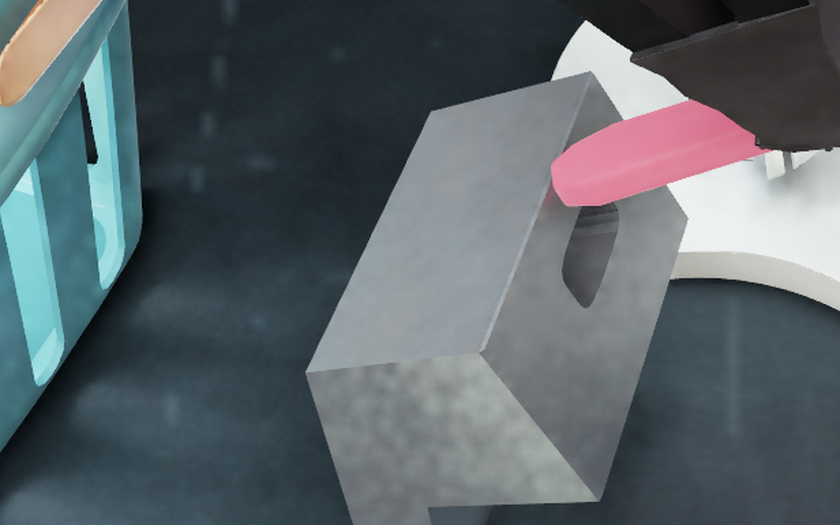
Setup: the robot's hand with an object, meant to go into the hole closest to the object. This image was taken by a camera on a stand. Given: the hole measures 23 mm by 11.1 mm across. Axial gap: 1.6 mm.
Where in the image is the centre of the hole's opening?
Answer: (591, 244)
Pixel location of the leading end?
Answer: (562, 175)
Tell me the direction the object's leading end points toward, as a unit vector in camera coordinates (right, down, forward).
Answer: [-0.70, 0.19, 0.69]
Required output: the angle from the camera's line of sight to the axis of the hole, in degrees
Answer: 59 deg
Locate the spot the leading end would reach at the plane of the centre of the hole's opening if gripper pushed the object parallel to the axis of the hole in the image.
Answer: (554, 177)
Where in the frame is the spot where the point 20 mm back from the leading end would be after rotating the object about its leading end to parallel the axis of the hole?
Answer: (671, 153)
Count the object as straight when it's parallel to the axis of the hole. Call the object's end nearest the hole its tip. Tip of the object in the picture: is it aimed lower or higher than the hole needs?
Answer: lower
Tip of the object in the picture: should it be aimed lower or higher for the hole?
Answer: higher
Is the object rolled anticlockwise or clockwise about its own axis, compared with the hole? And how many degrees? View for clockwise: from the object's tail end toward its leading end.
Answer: Clockwise, 9 deg
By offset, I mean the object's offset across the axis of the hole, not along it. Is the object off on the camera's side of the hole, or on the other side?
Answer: the camera's side
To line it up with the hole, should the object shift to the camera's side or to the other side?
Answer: the other side
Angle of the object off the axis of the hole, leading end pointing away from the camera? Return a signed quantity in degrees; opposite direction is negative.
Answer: +3
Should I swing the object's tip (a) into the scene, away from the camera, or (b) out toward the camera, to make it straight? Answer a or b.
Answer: b
